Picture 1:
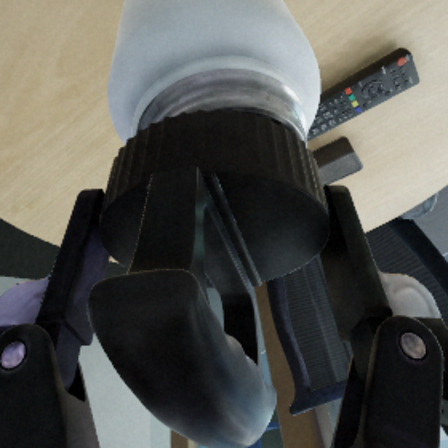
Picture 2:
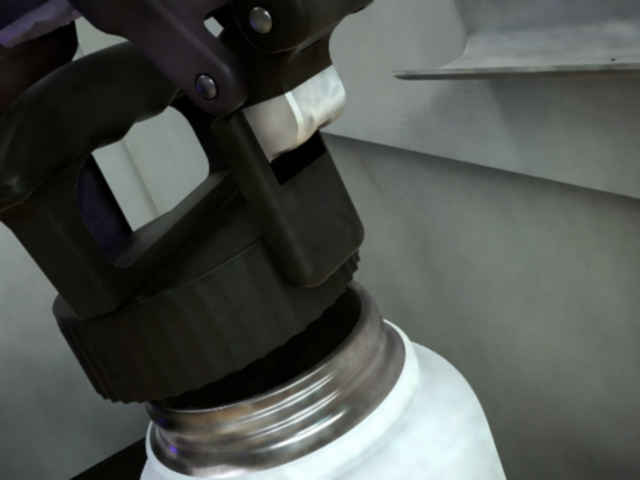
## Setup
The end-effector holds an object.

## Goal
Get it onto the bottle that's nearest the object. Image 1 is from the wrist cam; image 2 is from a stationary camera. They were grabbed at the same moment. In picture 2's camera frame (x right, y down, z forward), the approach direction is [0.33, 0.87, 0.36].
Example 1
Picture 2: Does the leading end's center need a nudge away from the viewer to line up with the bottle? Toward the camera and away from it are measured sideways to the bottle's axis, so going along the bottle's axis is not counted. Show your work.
Picture 2: leading end at (227, 313), bottle at (254, 334)
Picture 1: leading end at (214, 185), bottle at (227, 170)
Let g be the gap along the axis, d the offset away from picture 2's camera, and s the offset to the right in picture 2
s ≈ -3.7 mm
In picture 2 it looks 7.1 mm out along the axis: 0.91 g + 0.42 d = 7.1
In picture 1 it looks 4.3 mm out along the axis: 0.77 g - 0.48 d - 0.43 s = 4.3
Solving: g = 6.0 mm, d = 3.9 mm
Answer: No

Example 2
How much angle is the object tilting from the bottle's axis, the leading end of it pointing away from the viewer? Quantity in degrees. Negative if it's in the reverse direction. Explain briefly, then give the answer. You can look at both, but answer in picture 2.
If it were straight, the object would be seen about 67° from end-on
It's seen about 71° from end-on
Its rear end leans 71 - 67 = 4° away from the viewer, so its leading end points toward the viewer
Answer: -4

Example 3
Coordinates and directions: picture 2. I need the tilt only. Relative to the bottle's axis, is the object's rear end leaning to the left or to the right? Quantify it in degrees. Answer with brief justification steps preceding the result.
Leading end at (227, 313)
50 mm back along its center line: (124, 123)
If it were straight, that would be at (142, 117)
The difference has a component of 18.7 px to the left
At about 4.66 px/mm, that's 18.7 / 4.66 = 4.0 mm
Its rear end leans asin(4.0 / 50) = 5° that way, so its leading end points to the right
Answer: Left, 5 degrees
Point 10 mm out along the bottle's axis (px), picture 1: (232, 193)
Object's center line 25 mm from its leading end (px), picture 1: (215, 255)
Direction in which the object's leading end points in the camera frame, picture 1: [-0.02, -0.71, 0.70]
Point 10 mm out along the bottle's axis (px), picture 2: (238, 298)
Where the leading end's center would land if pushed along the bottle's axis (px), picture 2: (237, 334)
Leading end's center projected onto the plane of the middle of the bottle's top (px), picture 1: (212, 172)

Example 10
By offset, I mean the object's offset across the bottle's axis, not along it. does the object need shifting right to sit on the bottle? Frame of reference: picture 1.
yes

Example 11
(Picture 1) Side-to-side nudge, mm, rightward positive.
5.4 mm
